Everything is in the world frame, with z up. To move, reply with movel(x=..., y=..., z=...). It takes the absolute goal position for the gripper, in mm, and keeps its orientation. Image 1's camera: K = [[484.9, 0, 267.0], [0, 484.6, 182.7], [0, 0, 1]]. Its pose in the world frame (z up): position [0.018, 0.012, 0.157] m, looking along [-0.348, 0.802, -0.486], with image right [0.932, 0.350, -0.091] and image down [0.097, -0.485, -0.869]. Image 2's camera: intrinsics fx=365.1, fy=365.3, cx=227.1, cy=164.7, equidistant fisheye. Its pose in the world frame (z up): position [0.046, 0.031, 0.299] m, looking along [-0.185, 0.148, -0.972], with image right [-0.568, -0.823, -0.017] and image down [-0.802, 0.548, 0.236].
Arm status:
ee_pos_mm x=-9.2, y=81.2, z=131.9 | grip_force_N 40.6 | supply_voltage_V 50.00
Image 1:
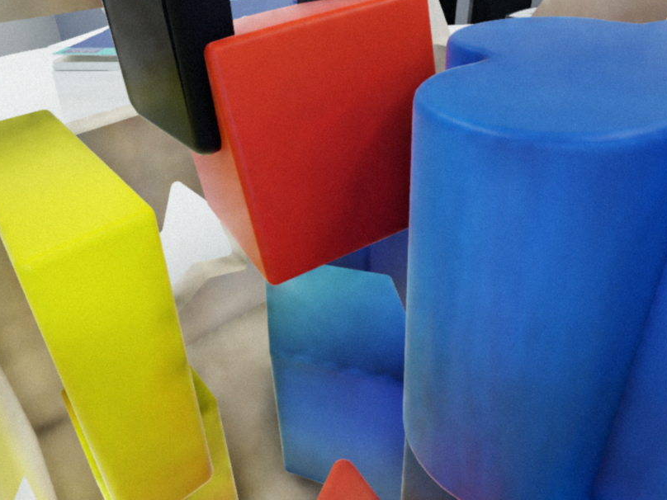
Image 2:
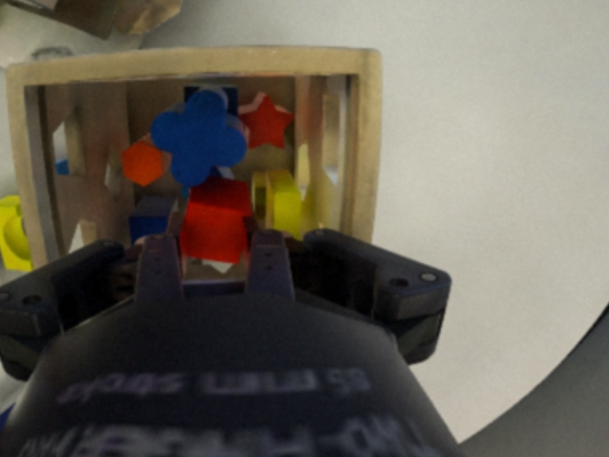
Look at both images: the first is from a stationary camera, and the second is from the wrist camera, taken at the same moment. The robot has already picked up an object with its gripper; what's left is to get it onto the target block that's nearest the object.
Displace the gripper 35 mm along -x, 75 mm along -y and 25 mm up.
movel(x=-44.2, y=6.2, z=156.9)
